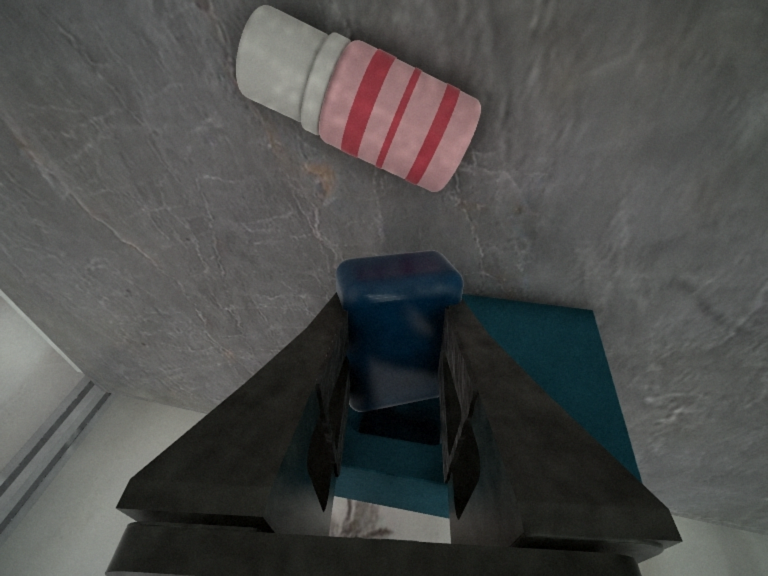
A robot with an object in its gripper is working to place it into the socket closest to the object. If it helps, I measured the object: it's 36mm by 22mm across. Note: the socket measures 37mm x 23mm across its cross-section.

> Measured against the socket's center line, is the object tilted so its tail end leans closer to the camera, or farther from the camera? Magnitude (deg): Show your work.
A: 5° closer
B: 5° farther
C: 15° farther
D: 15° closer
If it were straight, the object would be seen about 30° from end-on
It's seen about 45° from end-on
Its tail end leans 45 - 30 = 15° farther from the camera, so its leading end points closer to the camera
Answer: C
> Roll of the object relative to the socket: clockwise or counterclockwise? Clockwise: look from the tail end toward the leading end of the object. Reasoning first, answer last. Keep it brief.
Across its leading end, its midline runs from (348, 395) to (437, 379)
Matched to the socket, that would run from (349, 381) to (440, 393)
So it's rolled about 25° counterclockwise
Answer: Counterclockwise
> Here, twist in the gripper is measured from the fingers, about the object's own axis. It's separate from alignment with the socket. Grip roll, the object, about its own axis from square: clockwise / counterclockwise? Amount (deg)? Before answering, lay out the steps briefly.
Across its leading end, its midline runs from (348, 395) to (437, 379)
Square in the fingers, that would run from (348, 385) to (440, 389)
So it's rolled about 18° counterclockwise
Answer: 18° counterclockwise
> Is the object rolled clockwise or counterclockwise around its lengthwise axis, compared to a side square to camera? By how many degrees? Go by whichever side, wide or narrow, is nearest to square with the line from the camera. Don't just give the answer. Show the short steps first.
Across its leading end, its midline runs from (348, 395) to (437, 379)
Square to the camera, that would run from (348, 385) to (440, 389)
So it's rolled about 18° counterclockwise
Answer: 18° counterclockwise
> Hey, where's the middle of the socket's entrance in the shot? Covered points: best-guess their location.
(399, 410)
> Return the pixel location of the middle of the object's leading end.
(394, 387)
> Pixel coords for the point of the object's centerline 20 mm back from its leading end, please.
(395, 343)
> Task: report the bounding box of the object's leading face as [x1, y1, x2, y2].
[344, 362, 447, 416]
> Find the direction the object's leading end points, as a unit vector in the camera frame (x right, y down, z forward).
[-0.01, 0.86, 0.51]
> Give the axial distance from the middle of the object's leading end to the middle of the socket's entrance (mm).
17.3
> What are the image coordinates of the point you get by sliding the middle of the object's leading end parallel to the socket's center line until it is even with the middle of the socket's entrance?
(393, 410)
